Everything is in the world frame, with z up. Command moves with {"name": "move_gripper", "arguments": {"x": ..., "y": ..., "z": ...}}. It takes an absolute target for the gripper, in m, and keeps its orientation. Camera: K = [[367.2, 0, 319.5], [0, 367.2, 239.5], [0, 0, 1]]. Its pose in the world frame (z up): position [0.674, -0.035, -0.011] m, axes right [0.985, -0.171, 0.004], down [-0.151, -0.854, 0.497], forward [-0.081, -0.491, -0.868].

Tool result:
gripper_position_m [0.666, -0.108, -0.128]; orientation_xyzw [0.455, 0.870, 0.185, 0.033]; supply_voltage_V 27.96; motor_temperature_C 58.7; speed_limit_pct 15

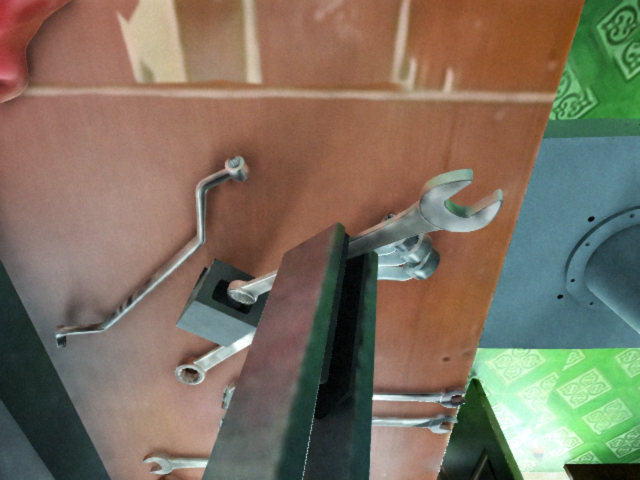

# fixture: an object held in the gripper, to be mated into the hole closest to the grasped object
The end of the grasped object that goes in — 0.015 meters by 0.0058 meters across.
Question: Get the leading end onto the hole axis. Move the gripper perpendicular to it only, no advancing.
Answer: {"name": "move_gripper", "arguments": {"x": 0.666, "y": -0.108, "z": -0.128}}

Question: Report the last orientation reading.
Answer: [0.455, 0.870, 0.185, 0.033]
